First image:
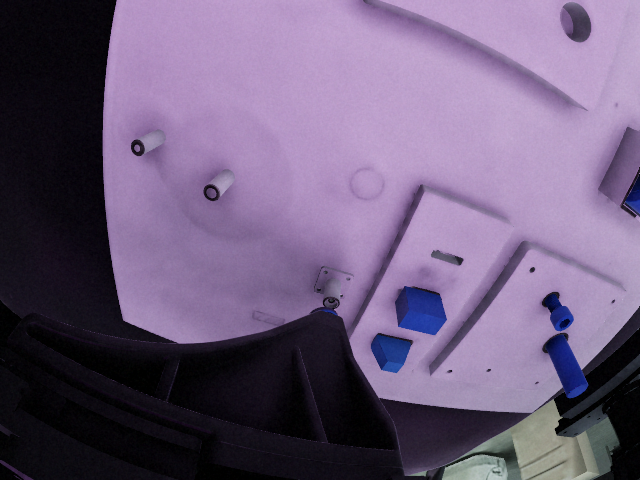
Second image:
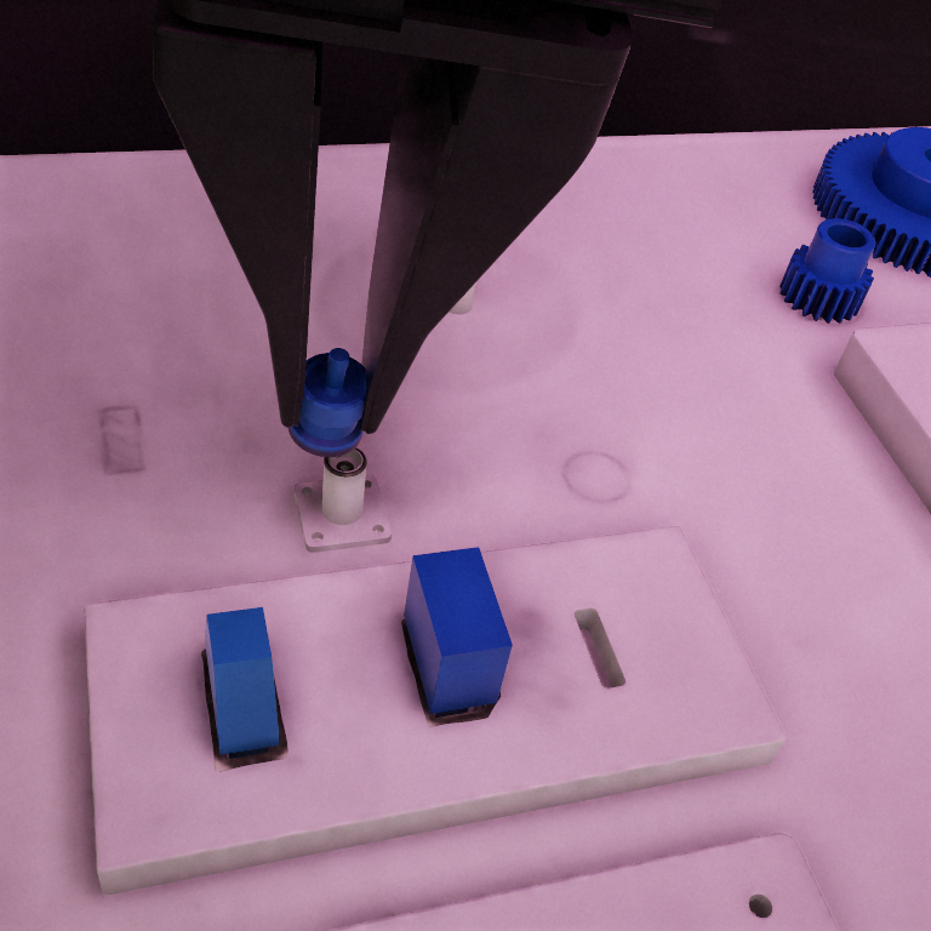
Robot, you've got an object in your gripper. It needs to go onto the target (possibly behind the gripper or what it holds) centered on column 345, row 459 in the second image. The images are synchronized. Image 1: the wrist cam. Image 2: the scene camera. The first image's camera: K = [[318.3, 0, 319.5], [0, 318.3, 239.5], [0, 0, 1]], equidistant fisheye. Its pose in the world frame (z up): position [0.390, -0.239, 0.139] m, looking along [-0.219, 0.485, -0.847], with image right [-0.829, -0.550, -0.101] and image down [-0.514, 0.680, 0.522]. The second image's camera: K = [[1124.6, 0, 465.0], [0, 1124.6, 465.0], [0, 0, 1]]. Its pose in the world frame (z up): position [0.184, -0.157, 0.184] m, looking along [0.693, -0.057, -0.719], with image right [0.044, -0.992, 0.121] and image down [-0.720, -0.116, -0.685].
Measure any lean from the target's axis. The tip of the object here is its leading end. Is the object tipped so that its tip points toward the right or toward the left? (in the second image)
Its tip points toward the left.
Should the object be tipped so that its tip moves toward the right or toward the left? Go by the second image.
Its tip should move toward the right.
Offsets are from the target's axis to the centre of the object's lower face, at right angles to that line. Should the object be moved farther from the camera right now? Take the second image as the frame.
No
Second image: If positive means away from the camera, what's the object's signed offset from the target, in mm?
+1.6 mm
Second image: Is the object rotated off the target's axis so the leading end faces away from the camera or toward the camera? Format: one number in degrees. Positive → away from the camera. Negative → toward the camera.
8.9
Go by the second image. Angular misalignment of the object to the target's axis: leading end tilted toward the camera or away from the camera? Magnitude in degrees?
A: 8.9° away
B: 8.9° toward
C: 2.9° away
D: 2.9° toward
A
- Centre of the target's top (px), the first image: (331, 303)
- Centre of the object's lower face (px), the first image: (322, 317)
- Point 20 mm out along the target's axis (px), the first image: (327, 334)
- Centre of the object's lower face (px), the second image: (325, 428)
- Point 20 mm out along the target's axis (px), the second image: (350, 384)
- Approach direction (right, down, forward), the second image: [-0.12, 0.68, 0.72]
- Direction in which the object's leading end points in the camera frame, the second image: [-0.21, 0.56, 0.80]
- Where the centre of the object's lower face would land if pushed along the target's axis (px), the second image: (324, 452)
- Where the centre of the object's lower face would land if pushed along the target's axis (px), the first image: (324, 307)
